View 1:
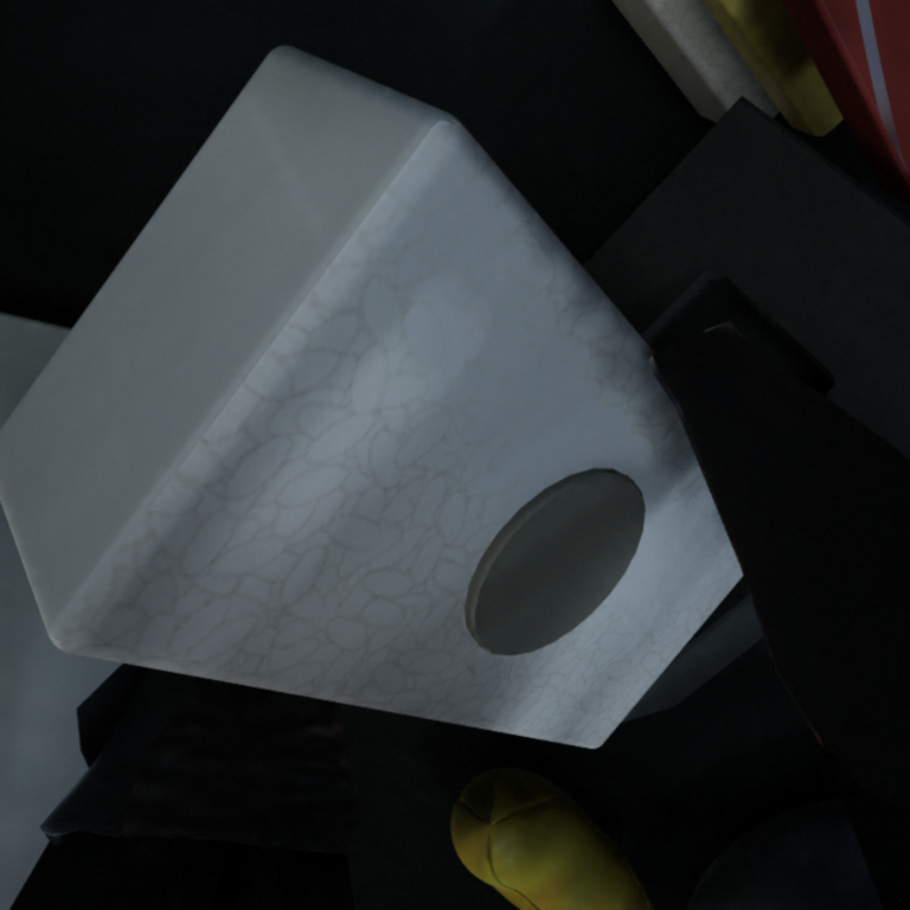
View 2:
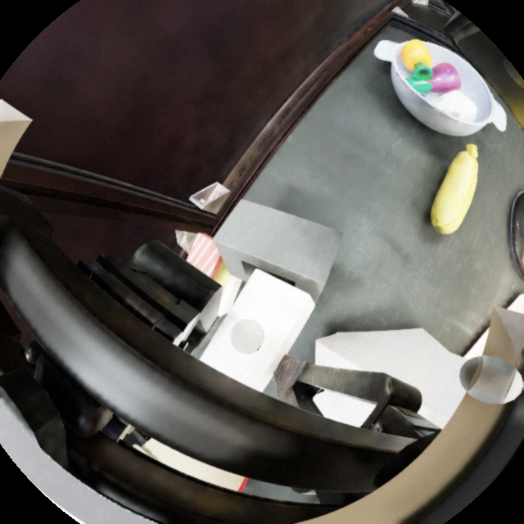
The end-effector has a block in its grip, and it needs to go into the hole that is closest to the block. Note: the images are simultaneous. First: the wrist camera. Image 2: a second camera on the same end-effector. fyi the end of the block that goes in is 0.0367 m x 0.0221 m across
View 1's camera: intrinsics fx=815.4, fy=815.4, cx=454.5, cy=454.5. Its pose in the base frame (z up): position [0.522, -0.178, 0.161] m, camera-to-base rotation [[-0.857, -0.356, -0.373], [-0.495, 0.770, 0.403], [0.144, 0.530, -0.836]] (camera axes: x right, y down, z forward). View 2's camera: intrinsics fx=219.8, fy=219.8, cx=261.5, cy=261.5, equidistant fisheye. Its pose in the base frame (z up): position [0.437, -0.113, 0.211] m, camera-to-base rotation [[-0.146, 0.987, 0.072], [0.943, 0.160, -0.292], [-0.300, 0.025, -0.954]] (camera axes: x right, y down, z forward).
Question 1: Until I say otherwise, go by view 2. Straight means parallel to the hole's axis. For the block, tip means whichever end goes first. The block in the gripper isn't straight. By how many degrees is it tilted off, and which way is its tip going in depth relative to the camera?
11.3°, tip toward the camera
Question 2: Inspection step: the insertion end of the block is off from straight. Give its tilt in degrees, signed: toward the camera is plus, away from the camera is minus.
11.3°
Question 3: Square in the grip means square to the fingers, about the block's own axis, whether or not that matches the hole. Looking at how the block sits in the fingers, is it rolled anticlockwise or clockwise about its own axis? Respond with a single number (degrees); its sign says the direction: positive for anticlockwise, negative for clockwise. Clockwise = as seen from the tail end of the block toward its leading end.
33.9
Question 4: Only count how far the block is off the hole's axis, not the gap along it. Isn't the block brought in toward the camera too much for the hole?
Yes
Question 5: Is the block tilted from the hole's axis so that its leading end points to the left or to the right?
Right
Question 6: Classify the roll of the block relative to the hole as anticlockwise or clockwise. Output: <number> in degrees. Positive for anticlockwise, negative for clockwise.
12.6
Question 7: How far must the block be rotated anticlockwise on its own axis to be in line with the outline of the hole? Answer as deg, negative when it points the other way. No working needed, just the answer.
-12.6
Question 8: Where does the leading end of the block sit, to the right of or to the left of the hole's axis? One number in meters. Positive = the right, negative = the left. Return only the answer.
0.0124
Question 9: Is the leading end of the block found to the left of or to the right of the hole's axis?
Right
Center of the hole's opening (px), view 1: (663, 422)
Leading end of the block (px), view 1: (630, 581)
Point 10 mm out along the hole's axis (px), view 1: (635, 408)
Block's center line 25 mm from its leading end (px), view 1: (534, 524)
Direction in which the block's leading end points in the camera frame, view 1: [0.56, 0.35, 0.75]
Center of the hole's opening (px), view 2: (268, 278)
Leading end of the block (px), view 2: (286, 286)
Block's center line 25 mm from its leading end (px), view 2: (264, 323)
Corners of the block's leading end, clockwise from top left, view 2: (255, 267), (311, 294), (316, 304), (267, 280)
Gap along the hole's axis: 0.0057 m
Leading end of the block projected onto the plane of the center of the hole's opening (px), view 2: (290, 278)
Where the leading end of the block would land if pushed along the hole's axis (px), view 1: (647, 582)
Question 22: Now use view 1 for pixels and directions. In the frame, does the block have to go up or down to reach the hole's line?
It has to go up in the frame.
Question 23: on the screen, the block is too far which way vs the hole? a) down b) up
a
